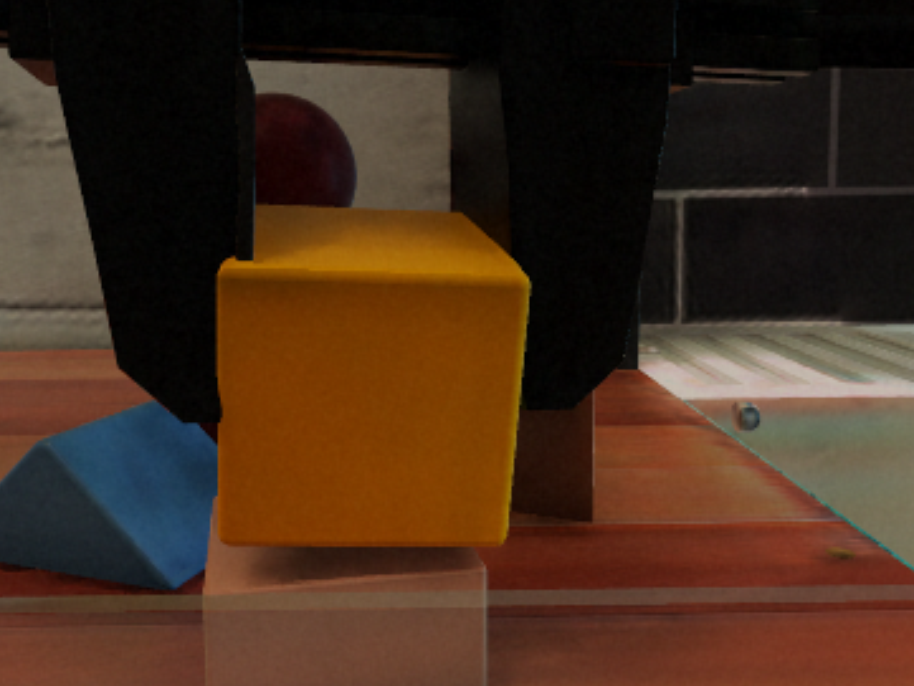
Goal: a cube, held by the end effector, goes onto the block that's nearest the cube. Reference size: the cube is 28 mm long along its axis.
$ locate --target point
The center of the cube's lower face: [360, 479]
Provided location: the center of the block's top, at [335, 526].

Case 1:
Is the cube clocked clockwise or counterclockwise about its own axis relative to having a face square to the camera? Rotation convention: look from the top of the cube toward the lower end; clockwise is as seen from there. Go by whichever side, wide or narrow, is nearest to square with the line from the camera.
Counterclockwise
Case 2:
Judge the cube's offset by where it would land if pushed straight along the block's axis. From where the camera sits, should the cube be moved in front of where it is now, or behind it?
behind
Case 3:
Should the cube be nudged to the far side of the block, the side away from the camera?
Yes
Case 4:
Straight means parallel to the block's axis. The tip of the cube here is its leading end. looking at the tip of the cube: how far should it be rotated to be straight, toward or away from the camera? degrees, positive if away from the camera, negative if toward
-11°
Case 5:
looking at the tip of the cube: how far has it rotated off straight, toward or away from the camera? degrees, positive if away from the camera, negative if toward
+11°
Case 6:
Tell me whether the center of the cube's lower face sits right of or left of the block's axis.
Right
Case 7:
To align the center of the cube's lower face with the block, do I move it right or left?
Left
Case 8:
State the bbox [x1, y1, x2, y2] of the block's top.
[200, 479, 489, 592]
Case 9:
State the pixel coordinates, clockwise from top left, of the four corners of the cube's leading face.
[244, 423], [467, 427], [507, 551], [216, 550]
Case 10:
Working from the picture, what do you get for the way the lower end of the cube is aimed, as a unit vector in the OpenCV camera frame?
[-0.06, 0.96, 0.27]
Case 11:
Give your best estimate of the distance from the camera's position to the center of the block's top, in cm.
10.8 cm
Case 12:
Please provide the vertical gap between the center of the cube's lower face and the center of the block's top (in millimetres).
5.8 mm
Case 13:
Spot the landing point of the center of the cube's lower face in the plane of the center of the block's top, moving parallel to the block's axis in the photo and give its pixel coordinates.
[361, 530]
